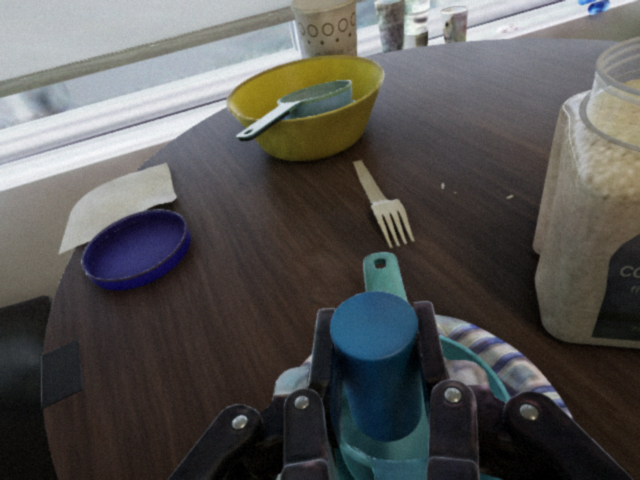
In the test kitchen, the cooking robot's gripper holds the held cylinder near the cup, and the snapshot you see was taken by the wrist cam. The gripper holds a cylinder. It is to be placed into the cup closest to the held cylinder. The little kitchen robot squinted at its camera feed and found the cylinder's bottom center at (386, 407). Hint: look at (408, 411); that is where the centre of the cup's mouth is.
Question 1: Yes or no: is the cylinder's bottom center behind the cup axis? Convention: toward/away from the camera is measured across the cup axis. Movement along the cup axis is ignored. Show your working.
Bottom at (386, 407), cup at (408, 411)
Gap along the axis ≈ 7.3 mm
Pushed straight in, it lands at (387, 416)
Its miss has a component of 3.6 px toward the viewer
Scale that way ≈ 2.15 px/mm
Offset = 3.6 / 2.15 = 1.7 mm
Answer: No
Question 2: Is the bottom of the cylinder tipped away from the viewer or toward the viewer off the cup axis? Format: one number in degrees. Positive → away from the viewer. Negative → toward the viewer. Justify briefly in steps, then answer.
Bottom at (386, 407)
50 mm back along its center line: (376, 338)
If it were straight, that would be at (377, 337)
The difference has a component of 0.6 px toward the viewer
At about 2.28 px/mm, that's 0.6 / 2.28 = 0.3 mm
Its back end leans asin(0.3 / 50) = 0° that way
Answer: 0
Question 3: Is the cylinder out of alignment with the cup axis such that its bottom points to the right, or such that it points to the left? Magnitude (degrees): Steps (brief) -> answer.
Bottom at (386, 407)
50 mm back along its center line: (376, 338)
If it were straight, that would be at (377, 337)
The difference has a component of 1.2 px to the left
At about 2.79 px/mm, that's 1.2 / 2.79 = 0.4 mm
Its back end leans asin(0.4 / 50) = 0° that way
Answer: 0°
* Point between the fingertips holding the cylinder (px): (376, 324)
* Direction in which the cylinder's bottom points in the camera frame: [0.17, 0.75, 0.64]
